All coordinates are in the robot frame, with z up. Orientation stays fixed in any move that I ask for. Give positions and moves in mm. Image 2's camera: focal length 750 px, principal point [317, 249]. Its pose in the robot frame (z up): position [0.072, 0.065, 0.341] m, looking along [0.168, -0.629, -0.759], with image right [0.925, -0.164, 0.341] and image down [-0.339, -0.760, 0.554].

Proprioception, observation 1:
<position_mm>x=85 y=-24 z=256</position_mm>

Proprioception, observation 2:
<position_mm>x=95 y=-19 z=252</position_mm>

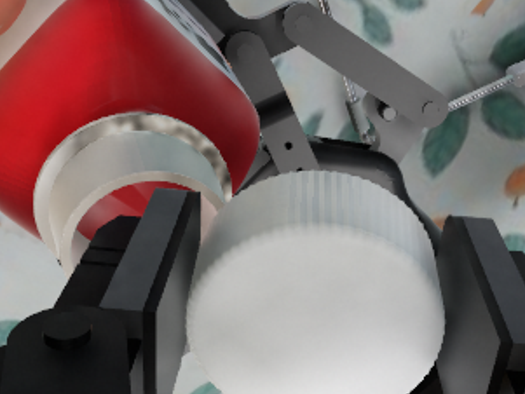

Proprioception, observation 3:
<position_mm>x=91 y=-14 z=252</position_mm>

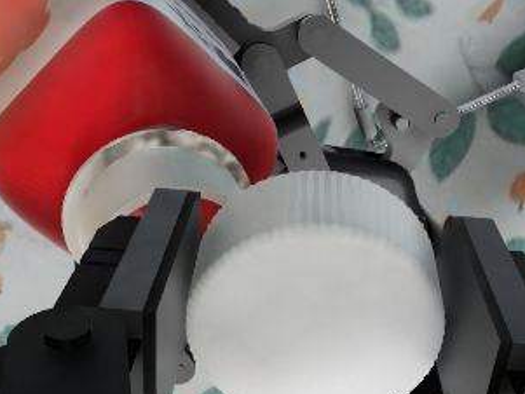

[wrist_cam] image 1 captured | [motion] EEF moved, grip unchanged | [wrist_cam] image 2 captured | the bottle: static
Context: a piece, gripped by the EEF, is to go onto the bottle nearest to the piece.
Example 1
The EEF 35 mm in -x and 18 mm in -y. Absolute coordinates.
x=56 y=-32 z=252
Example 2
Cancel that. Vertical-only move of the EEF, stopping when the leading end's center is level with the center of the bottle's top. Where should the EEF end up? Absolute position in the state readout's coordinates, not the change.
x=91 y=-14 z=228
